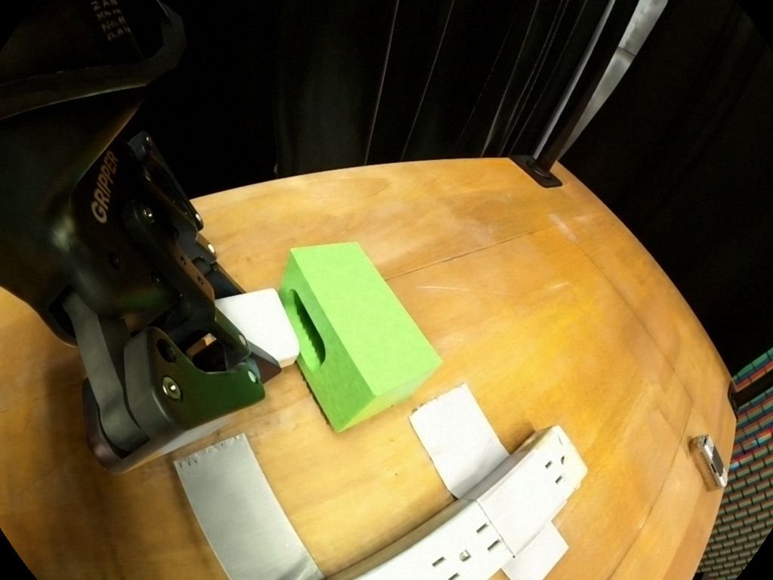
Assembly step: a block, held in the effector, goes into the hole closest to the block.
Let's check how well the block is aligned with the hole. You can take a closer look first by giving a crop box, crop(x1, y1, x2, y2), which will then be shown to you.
crop(160, 200, 400, 440)
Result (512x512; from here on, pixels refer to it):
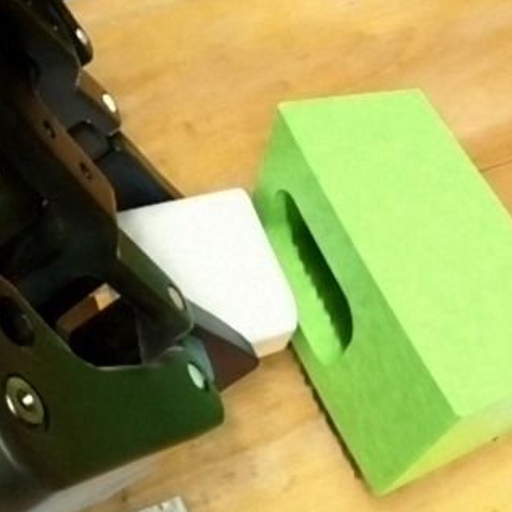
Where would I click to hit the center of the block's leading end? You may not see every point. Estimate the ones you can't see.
(258, 269)
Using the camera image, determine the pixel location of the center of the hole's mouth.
(303, 278)
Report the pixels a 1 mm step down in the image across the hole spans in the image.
4.2
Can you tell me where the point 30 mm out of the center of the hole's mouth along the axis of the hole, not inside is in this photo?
(185, 309)
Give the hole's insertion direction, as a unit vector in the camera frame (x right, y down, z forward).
[0.74, -0.17, 0.66]
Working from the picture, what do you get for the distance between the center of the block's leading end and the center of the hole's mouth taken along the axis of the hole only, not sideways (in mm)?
3.3 mm
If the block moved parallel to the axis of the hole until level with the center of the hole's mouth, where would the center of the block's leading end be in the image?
(269, 266)
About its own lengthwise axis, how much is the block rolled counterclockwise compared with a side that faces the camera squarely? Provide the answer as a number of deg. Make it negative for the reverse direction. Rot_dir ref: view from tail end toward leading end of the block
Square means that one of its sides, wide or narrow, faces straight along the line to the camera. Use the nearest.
24
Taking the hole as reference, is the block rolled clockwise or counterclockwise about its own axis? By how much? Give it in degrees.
clockwise, 6°
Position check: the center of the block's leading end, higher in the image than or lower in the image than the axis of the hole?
higher
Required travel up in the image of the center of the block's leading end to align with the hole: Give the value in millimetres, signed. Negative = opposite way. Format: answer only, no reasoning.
-5.0
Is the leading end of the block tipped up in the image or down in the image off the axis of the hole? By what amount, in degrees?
up, 1°
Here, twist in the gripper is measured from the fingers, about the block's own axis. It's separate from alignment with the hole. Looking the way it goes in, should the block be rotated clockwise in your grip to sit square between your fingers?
No
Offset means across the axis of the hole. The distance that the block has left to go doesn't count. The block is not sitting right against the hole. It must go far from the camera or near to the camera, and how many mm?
Near to the camera, by 19.7 mm.
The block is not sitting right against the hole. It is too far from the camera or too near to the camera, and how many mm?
Too far from the camera, by 19.7 mm.
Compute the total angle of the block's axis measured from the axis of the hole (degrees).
1°
